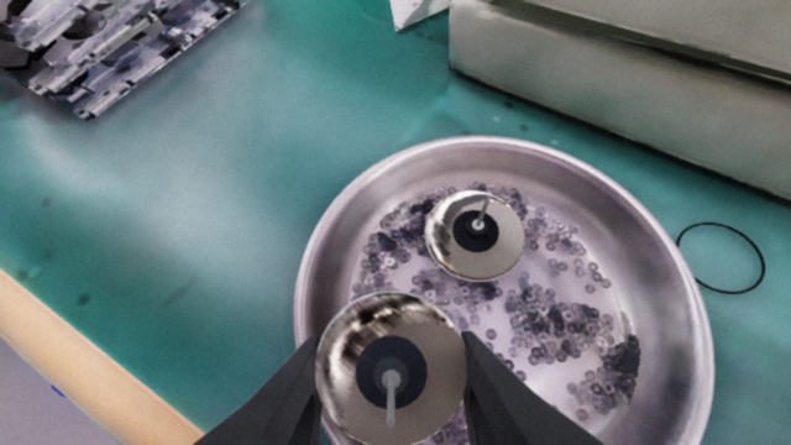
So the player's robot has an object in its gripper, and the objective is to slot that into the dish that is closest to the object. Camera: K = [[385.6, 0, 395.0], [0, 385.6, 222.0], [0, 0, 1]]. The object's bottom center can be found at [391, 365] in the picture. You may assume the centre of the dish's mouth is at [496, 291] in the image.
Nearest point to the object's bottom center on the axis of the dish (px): [508, 275]
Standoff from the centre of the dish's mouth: 1.5 cm
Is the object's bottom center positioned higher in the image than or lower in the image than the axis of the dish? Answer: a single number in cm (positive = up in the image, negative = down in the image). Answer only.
-2.5
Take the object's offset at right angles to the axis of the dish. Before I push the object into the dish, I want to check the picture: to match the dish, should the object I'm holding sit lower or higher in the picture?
higher
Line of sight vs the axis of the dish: 23°
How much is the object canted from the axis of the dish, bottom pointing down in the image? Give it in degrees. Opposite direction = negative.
-26
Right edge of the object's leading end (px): [466, 364]
